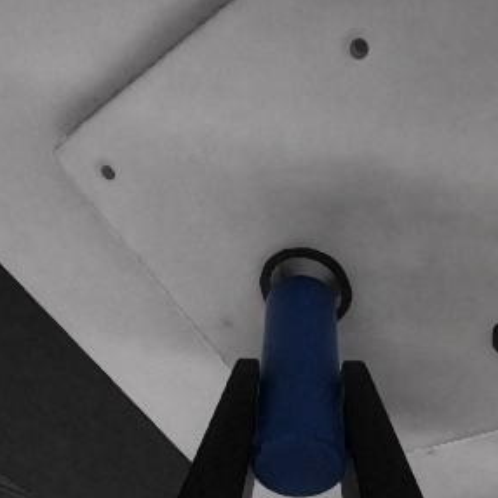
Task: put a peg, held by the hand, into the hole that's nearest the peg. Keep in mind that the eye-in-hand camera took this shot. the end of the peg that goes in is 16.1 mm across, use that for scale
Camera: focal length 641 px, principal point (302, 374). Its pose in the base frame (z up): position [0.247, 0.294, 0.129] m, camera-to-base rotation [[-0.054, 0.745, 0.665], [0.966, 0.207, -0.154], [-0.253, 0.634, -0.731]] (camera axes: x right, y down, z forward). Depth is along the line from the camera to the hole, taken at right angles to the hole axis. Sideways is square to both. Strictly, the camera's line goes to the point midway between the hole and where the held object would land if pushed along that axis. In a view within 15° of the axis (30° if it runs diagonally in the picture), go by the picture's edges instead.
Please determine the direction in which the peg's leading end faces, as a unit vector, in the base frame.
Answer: [0.03, -0.25, -0.97]
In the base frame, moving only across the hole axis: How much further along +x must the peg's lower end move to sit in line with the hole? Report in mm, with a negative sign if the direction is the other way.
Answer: -1.7
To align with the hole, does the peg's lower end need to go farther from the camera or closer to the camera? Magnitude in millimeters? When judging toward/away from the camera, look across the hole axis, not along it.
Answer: 1.7 mm closer
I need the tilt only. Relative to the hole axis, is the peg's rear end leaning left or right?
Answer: right
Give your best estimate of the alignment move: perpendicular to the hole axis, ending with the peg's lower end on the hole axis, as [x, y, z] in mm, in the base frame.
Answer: [-1.7, 0.0, 0.0]
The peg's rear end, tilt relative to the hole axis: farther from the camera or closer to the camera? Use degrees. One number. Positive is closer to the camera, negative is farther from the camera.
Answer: +6
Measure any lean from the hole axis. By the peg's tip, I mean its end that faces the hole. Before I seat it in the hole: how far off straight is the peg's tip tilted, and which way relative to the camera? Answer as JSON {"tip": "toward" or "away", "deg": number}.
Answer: {"tip": "away", "deg": 6}
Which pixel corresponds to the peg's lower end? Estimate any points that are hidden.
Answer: (300, 304)
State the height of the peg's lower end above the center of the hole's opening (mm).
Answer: 3.3
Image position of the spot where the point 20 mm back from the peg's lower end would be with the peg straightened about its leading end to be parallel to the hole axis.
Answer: (276, 358)
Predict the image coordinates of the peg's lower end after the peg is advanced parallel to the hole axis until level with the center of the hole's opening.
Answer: (304, 296)
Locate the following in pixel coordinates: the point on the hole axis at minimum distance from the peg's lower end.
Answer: (301, 298)
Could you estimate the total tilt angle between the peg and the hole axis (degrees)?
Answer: 15
